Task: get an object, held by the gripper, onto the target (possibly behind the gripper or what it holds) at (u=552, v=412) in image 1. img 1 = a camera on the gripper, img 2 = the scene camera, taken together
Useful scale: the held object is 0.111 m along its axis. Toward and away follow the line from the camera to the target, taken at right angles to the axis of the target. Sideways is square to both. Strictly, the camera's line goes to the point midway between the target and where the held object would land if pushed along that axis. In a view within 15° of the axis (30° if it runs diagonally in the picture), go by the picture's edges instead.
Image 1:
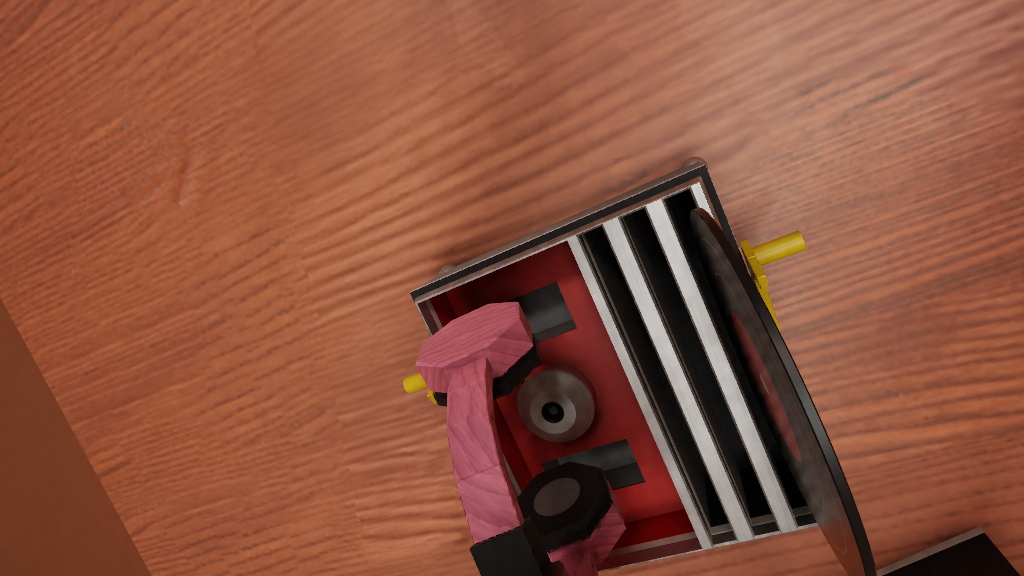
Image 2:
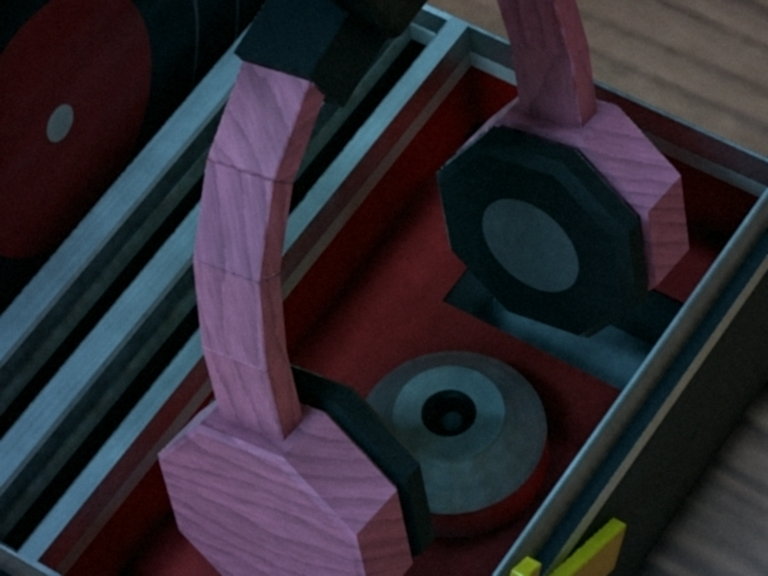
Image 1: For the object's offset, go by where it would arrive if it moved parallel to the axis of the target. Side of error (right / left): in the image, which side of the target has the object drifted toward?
Left

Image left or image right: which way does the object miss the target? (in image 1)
Image left

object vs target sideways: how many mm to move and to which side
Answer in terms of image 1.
12.4 mm, right

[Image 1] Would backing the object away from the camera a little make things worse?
No

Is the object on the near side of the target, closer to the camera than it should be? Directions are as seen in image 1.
Yes

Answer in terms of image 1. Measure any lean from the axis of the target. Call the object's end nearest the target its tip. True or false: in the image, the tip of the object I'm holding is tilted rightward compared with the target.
False
